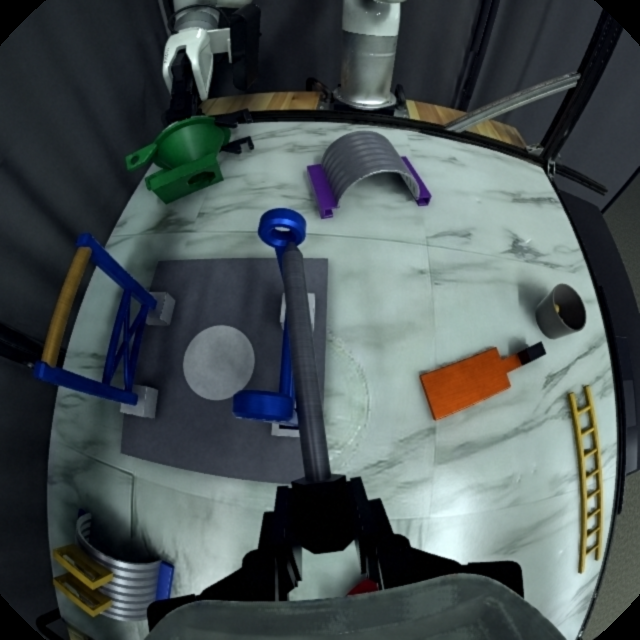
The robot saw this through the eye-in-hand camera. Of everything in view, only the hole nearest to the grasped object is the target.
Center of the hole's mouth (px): (281, 237)
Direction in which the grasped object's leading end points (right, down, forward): [-0.13, -0.93, 0.35]
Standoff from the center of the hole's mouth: 2.5 mm
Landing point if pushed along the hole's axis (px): (291, 239)
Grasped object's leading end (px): (291, 243)
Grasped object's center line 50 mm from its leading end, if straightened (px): (282, 324)
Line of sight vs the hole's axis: 52 degrees
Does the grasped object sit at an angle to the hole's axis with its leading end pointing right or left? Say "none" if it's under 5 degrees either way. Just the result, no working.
Left
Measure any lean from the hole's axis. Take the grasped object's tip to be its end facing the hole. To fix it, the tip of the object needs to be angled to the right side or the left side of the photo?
It needs to be angled to the right side.
